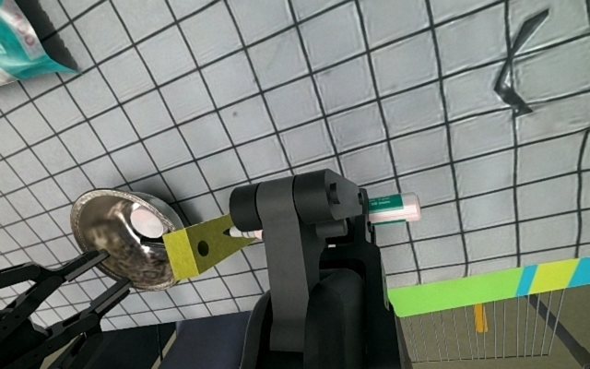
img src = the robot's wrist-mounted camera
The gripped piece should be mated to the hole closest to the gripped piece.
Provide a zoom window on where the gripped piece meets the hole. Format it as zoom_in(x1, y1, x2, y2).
zoom_in(150, 190, 250, 290)
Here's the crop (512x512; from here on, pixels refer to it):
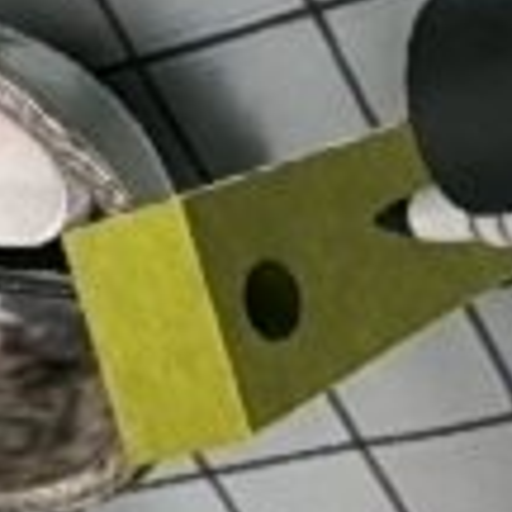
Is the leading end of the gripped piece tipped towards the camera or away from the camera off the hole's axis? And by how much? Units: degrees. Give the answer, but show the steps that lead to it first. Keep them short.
Leading end at (375, 221)
10 mm back along its center line: (435, 212)
If it were straight, that would be at (434, 204)
The difference has a component of 0.9 px towards the camera
At about 3.97 px/mm, that's 0.9 / 3.97 = 0.2 mm
Its tail end leans asin(0.2 / 10) = 1° that way, so its leading end points away from the camera
Answer: away, 1°
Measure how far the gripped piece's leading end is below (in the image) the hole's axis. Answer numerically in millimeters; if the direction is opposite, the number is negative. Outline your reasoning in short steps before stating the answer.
Leading end at (375, 221), hole at (273, 299)
Gap along the axis ≈ 24.4 mm
Pushed straight in, it lands at (240, 260)
Its miss has a component of 46.9 px up in the image
Scale that way ≈ 6.72 px/mm
Offset = 46.9 / 6.72 = 7.0 mm
Answer: -7.0
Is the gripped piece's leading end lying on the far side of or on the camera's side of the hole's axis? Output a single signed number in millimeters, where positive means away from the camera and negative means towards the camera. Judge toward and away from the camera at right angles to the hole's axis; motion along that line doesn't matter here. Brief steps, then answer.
Leading end at (375, 221), hole at (273, 299)
Gap along the axis ≈ 24.4 mm
Pushed straight in, it lands at (240, 260)
Its miss has a component of 23.6 px towards the camera
Scale that way ≈ 4.63 px/mm
Offset = 23.6 / 4.63 = 5.1 mm
Answer: -5.1
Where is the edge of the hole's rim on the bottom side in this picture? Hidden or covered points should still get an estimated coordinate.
(282, 340)
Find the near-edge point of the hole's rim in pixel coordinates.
(245, 308)
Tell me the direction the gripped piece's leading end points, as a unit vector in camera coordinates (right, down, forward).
[-0.93, 0.18, 0.33]
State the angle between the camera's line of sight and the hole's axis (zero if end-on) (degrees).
50°
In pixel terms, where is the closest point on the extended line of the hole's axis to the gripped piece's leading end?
(407, 263)
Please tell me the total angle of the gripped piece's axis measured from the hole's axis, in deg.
7°
